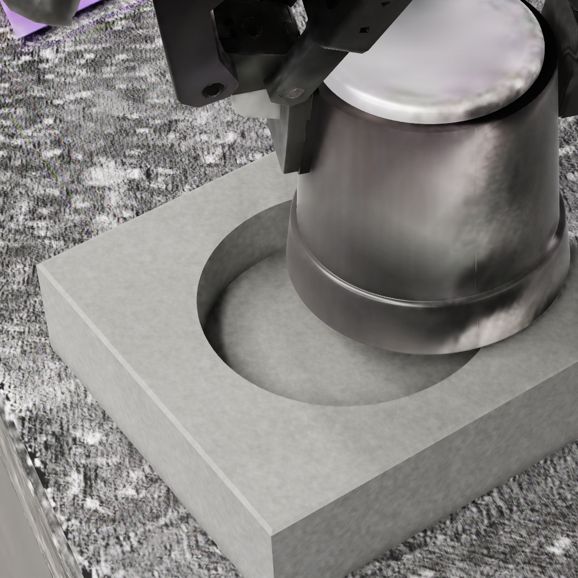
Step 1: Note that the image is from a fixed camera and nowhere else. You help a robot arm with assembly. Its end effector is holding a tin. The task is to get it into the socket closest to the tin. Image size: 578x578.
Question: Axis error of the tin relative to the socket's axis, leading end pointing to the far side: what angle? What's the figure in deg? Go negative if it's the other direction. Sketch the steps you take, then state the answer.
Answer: If it were straight, the tin would be seen about 46° from end-on
It's seen about 46° from end-on
Its upper end leans 46 - 46 = 0°
Answer: 0

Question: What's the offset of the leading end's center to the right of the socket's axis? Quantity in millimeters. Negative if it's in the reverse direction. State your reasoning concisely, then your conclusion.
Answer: Leading end at (427, 253), socket at (348, 292)
Gap along the axis ≈ 0.3 mm
Pushed straight in, it lands at (427, 254)
Its miss has a component of 79.5 px right
Scale that way ≈ 3.8 px/mm
Offset = 79.5 / 3.8 = 20.9 mm
Answer: 20.9

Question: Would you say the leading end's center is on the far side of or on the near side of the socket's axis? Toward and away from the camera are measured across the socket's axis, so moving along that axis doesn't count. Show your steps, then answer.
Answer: Leading end at (427, 253), socket at (348, 292)
Gap along the axis ≈ 0.3 mm
Pushed straight in, it lands at (427, 254)
Its miss has a component of 38.4 px to the far side
Scale that way ≈ 2.66 px/mm
Offset = 38.4 / 2.66 = 14.4 mm
Answer: far side
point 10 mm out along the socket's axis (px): (347, 265)
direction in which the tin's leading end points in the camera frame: [0.04, 0.71, 0.71]
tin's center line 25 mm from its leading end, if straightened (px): (428, 183)
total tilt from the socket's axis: 0°
